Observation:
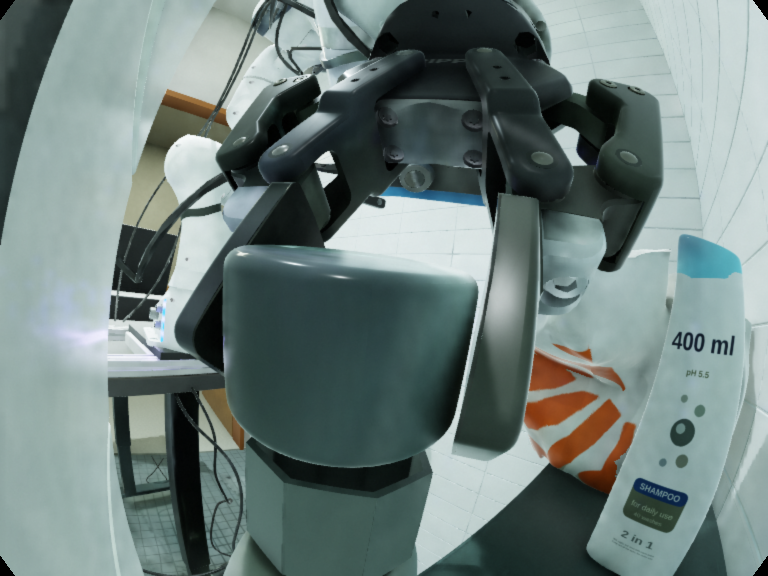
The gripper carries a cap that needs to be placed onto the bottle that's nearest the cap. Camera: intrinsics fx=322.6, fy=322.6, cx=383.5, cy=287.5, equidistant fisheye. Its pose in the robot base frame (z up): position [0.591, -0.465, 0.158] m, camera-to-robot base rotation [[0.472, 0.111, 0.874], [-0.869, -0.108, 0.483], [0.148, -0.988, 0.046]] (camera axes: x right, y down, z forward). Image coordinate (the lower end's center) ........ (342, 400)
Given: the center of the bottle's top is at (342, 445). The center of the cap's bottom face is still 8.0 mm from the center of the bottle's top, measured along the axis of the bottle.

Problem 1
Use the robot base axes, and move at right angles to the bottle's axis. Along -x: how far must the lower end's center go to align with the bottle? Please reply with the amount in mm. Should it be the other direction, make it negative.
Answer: -0.3

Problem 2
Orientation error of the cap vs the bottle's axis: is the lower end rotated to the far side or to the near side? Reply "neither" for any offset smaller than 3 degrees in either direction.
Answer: Far side

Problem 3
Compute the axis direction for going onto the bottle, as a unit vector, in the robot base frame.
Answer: [0.00, 0.00, -1.00]

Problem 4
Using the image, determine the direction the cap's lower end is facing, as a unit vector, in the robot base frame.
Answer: [0.19, 0.08, -0.98]

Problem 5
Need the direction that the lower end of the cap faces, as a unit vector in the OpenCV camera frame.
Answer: [-0.12, 0.98, 0.16]

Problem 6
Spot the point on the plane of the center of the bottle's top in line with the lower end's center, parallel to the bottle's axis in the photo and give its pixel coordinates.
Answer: (336, 444)
